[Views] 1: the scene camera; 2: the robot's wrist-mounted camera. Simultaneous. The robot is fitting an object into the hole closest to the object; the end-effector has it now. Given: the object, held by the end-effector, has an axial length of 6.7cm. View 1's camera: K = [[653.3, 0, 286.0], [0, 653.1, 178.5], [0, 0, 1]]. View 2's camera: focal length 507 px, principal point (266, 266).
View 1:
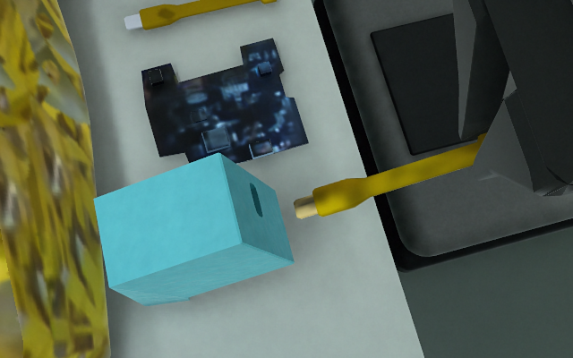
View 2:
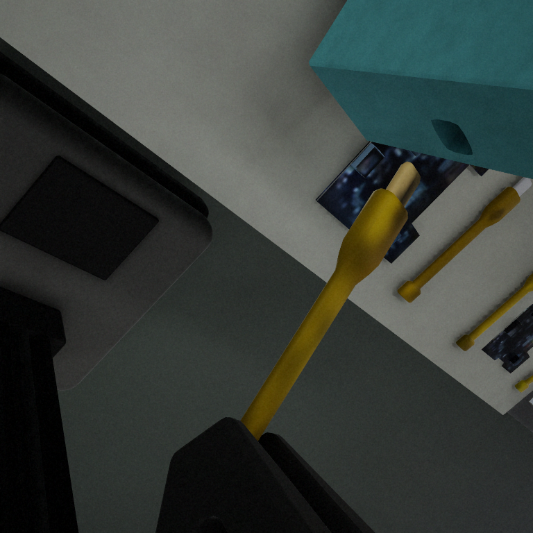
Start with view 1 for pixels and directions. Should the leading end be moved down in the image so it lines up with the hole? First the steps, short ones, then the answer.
Leading end at (295, 210), hole at (256, 199)
Gap along the axis ≈ 12.3 mm
Pushed straight in, it lands at (260, 222)
Its miss has a component of 22.5 px down in the image
Scale that way ≈ 3.06 px/mm
Offset = 22.5 / 3.06 = 7.4 mm
Final answer: no

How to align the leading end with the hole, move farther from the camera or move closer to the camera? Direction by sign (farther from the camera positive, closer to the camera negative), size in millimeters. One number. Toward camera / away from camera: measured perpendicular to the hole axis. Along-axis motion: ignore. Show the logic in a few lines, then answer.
View 1: leading end at (295, 210), hole at (256, 199)
View 2: leading end at (413, 169), hole at (452, 137)
Let g be the gap along the axis, d the offset away from view 1's camera, and s the offset downward in view 1
s ≈ 7.3 mm
In view 1 it looks 10.8 mm out along the axis: 0.96 g + 0.26 d = 10.8
In view 2 it looks -3.1 mm across the axis (right is positive): -0.64 d - 0.77 s = -3.1
Solving: g = 12.3 mm, d = -3.9 mm
Final answer: 3.9

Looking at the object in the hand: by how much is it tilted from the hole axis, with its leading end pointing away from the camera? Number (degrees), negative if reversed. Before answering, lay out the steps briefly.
If it were straight, the object would be seen about 78° from end-on
It's seen about 77° from end-on
Its tail end leans 78 - 77 = 1° closer to the camera, so its leading end points farther from the camera
Final answer: 1

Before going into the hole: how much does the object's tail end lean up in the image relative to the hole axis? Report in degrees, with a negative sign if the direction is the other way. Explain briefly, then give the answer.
Leading end at (295, 210)
50 mm back along its center line: (449, 161)
If it were straight, that would be at (448, 158)
The difference has a component of 3.5 px down in the image
At about 3.3 px/mm, that's 3.5 / 3.3 = 1.1 mm
Its tail end leans asin(1.1 / 50) = 1° that way, so its leading end points up in the image
Final answer: -1
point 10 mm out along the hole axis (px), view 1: (284, 190)
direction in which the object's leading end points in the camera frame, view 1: [-0.93, 0.30, 0.22]
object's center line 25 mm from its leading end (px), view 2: (342, 282)
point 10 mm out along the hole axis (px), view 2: (426, 179)
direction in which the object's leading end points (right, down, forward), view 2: [0.54, -0.84, 0.06]
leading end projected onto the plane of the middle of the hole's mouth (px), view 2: (447, 114)

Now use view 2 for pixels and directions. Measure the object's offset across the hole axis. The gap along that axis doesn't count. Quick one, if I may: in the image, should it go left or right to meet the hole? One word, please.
right
